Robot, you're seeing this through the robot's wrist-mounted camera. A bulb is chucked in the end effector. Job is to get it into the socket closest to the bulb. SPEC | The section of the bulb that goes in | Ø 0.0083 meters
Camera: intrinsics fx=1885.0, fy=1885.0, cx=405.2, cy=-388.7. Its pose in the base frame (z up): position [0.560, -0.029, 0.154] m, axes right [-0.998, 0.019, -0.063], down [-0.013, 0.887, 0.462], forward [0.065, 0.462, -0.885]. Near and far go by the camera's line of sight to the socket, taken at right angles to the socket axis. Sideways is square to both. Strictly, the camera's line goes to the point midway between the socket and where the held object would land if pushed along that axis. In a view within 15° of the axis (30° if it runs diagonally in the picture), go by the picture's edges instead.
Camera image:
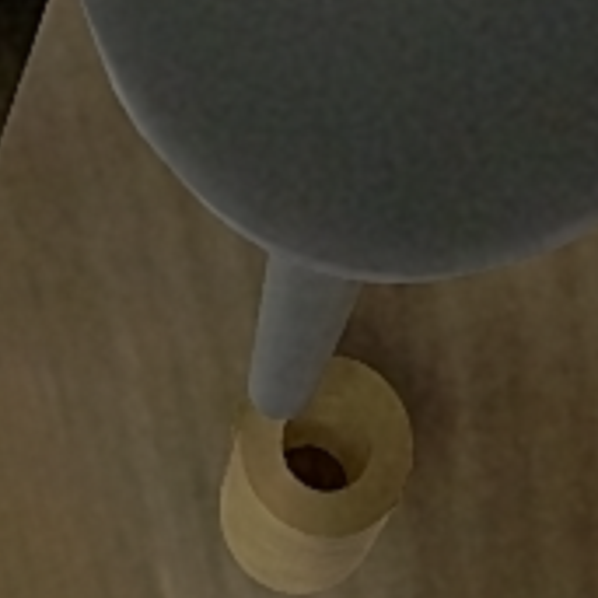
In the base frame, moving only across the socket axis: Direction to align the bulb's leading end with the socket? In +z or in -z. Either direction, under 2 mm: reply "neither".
neither

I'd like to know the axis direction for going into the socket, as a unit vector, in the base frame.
[0.20, 0.90, -0.38]

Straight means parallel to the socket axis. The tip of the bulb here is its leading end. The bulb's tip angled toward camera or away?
toward

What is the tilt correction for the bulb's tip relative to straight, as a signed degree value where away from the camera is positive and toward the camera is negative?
+8.3°

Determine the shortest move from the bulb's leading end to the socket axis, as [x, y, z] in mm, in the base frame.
[-6.1, 1.5, 0.5]
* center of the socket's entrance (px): [327, 443]
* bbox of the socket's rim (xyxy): [281, 395, 372, 492]
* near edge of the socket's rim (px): [310, 488]
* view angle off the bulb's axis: 25.8°
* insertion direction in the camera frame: [-0.16, 0.62, 0.77]
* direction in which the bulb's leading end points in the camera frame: [-0.17, 0.73, 0.66]
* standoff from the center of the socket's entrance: 11.7 mm
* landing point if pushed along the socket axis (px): [268, 426]
